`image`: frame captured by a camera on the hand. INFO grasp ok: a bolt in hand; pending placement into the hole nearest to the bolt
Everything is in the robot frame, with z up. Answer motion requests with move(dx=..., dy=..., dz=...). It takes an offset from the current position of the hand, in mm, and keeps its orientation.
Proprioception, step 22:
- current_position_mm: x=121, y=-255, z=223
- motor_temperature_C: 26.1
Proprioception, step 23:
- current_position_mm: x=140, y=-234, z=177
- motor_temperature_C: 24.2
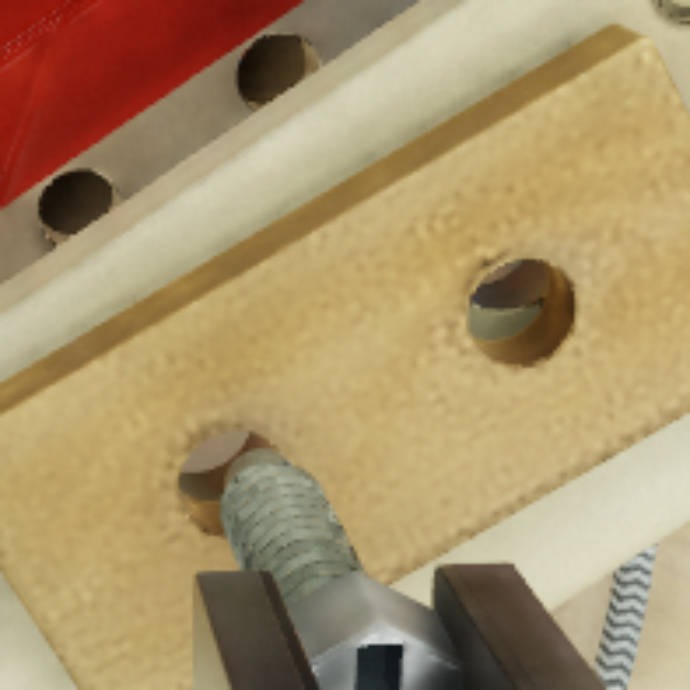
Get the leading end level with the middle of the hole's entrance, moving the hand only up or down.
move(dx=0, dy=0, dz=-5)

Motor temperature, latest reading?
24.2 C
